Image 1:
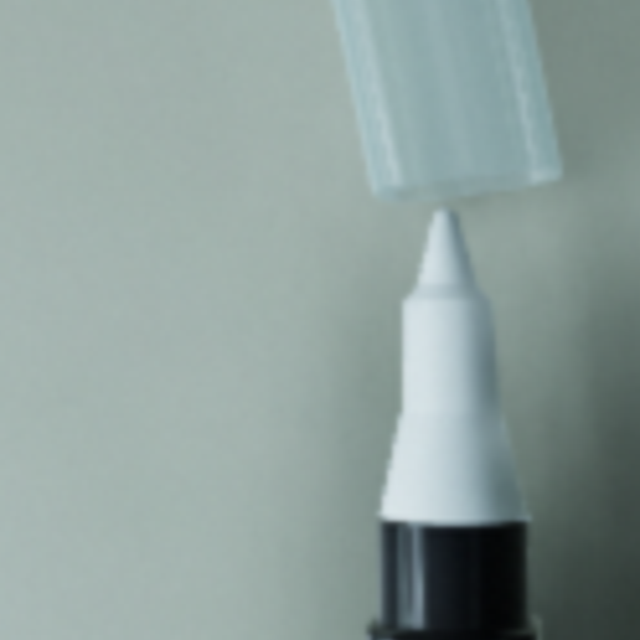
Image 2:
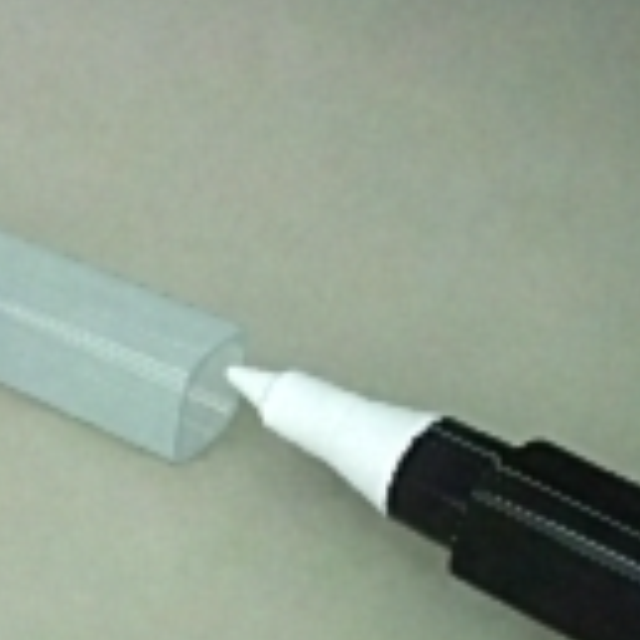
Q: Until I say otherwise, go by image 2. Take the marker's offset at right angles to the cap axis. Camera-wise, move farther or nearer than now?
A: Farther
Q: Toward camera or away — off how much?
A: 3.2 mm toward the camera.
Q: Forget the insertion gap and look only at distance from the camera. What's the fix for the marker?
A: Move it away from the camera.
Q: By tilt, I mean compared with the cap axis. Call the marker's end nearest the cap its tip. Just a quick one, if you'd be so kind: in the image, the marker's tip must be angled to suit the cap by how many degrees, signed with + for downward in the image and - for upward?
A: +4°
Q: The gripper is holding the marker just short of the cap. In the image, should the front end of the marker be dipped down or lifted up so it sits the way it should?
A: down
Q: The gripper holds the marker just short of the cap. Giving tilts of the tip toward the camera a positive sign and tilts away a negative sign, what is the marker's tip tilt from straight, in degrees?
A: -7°
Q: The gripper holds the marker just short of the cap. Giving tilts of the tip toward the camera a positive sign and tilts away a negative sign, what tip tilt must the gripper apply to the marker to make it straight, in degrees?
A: +7°
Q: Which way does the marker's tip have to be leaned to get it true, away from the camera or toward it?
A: Toward
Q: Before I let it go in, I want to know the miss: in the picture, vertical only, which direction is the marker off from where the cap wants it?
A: Up
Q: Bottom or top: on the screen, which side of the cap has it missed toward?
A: top
